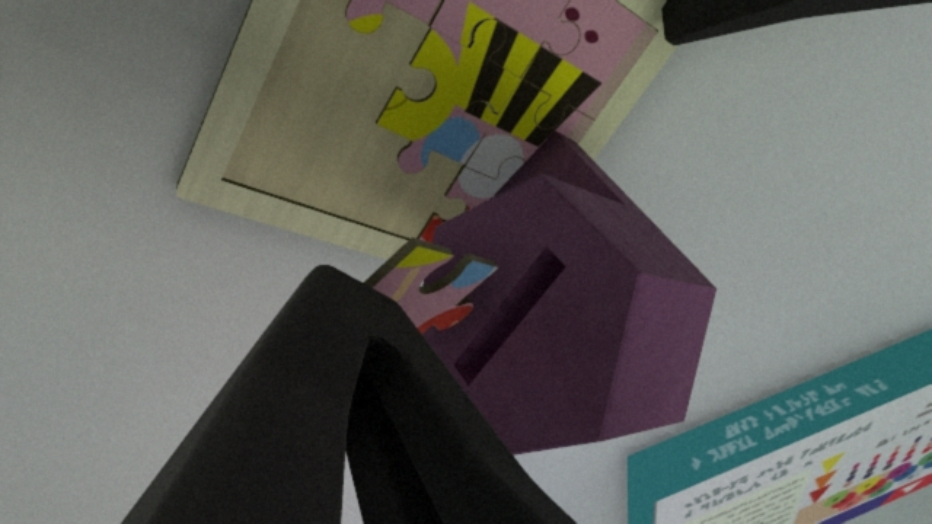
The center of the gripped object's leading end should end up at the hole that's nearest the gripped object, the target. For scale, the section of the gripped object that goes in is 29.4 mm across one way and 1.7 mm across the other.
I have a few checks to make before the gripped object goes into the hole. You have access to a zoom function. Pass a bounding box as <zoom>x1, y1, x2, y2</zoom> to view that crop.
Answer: <zoom>280, 170, 600, 490</zoom>
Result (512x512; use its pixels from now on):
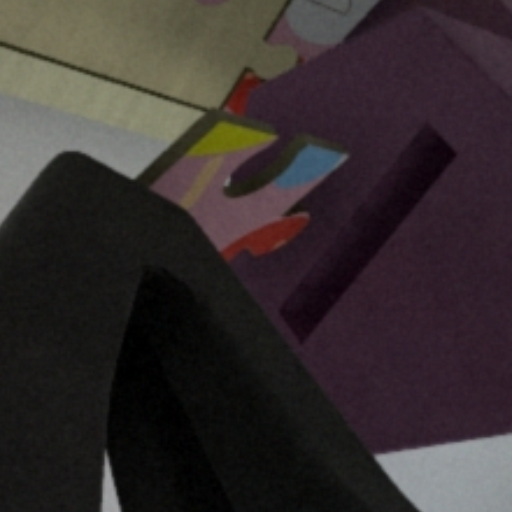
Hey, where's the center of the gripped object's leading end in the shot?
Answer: (293, 229)
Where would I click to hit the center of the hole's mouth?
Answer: (361, 237)
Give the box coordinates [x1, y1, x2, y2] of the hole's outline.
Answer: [277, 120, 457, 345]
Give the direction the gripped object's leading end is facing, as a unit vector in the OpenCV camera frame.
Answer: [0.45, 0.10, 0.89]
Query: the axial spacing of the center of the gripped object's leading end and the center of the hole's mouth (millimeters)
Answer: 3
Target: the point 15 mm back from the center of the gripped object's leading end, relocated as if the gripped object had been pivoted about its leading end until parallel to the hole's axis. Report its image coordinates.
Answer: (209, 224)
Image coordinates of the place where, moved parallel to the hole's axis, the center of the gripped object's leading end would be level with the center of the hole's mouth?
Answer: (308, 230)
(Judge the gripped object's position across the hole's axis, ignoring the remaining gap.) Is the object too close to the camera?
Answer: No.
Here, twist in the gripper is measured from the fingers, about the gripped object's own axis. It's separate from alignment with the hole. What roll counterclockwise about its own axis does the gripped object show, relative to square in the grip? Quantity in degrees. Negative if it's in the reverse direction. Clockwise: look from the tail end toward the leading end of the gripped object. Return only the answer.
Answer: -1
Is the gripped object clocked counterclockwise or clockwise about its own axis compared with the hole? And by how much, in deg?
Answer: 7° clockwise
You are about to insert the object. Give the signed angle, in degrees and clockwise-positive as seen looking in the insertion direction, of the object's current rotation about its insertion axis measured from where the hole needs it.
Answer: +7°
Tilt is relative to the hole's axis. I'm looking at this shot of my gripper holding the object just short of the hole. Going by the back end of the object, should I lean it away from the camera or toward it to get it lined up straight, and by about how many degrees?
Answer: Away from the camera, 15°
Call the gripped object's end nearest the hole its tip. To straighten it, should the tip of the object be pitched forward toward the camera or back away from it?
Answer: The tip should be pitched forward toward the camera.
